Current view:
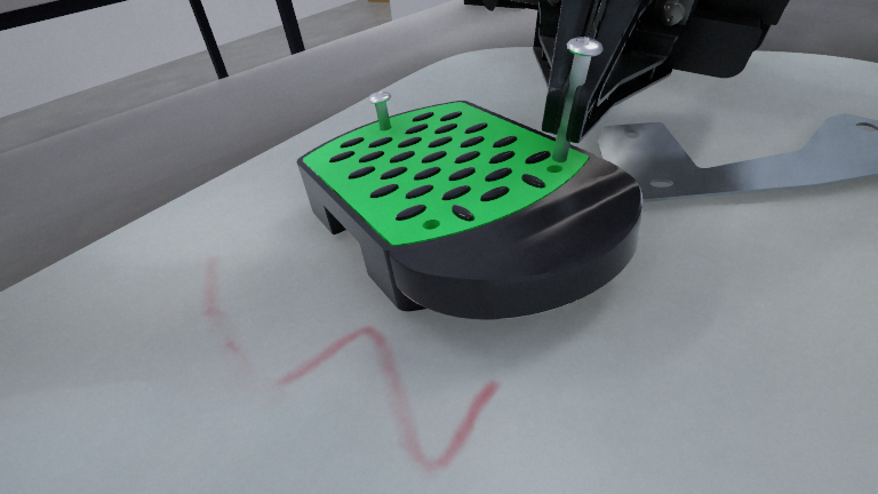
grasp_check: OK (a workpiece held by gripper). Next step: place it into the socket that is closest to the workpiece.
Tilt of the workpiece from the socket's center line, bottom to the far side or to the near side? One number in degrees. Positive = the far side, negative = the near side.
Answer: 7
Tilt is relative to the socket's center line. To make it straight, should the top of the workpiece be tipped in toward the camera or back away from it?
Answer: It should be tipped 7 degrees back away from the camera.
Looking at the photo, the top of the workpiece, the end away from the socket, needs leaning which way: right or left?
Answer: left
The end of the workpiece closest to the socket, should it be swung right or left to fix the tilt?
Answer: It should be swung right.
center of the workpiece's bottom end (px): (559, 158)
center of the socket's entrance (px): (554, 168)
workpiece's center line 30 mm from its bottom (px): (585, 44)
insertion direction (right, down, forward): [0.14, 0.81, 0.57]
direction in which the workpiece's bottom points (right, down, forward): [-0.04, 0.72, 0.69]
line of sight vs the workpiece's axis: 57 degrees
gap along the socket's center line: 3.6 mm
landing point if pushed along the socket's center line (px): (559, 170)
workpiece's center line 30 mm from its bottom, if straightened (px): (558, 39)
